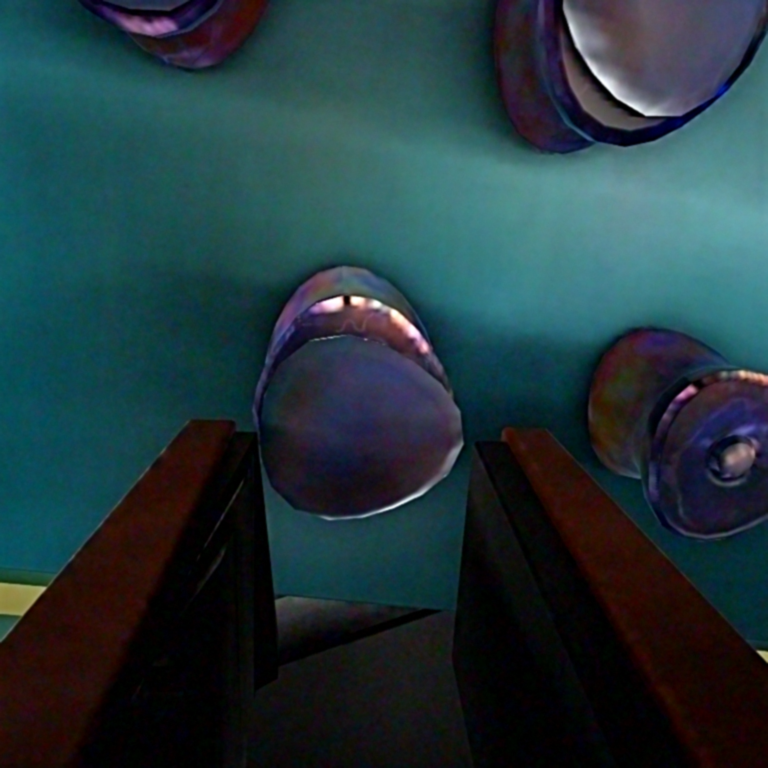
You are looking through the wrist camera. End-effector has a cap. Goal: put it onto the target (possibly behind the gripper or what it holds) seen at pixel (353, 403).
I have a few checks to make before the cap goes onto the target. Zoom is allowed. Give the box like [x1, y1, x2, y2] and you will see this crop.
[200, 200, 540, 540]
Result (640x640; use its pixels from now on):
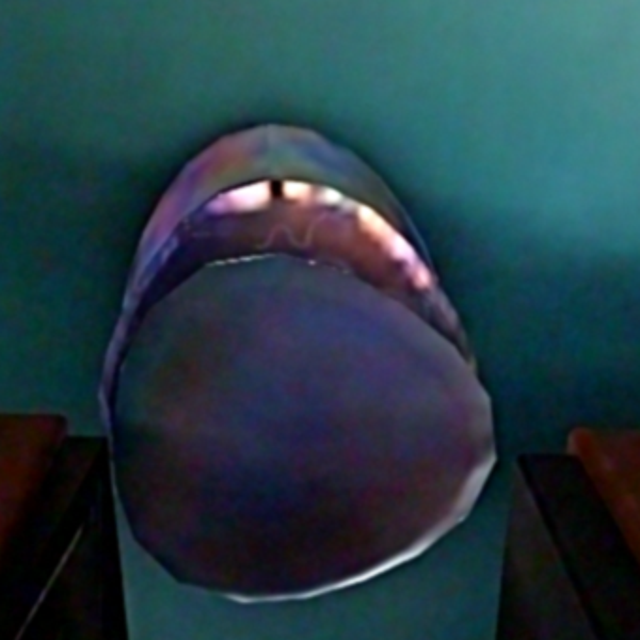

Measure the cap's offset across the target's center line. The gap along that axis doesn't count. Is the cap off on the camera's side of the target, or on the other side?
the camera's side

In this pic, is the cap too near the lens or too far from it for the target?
Too near

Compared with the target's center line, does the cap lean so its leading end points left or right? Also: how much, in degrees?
2° right

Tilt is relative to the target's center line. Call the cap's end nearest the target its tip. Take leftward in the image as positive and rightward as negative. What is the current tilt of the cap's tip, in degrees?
-2°

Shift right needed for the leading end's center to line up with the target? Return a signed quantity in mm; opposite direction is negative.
-0.1

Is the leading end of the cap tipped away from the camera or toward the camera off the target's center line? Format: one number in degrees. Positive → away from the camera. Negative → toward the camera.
-5

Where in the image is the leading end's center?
[294, 433]

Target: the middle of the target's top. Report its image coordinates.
[288, 383]

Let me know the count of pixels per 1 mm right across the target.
16.7

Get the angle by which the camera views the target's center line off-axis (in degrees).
21

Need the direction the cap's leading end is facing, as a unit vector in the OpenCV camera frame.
[-0.05, -0.40, 0.91]

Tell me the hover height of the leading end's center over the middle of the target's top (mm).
9.3

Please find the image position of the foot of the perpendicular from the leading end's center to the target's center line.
[294, 444]

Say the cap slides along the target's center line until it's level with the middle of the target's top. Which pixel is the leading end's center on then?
[289, 372]
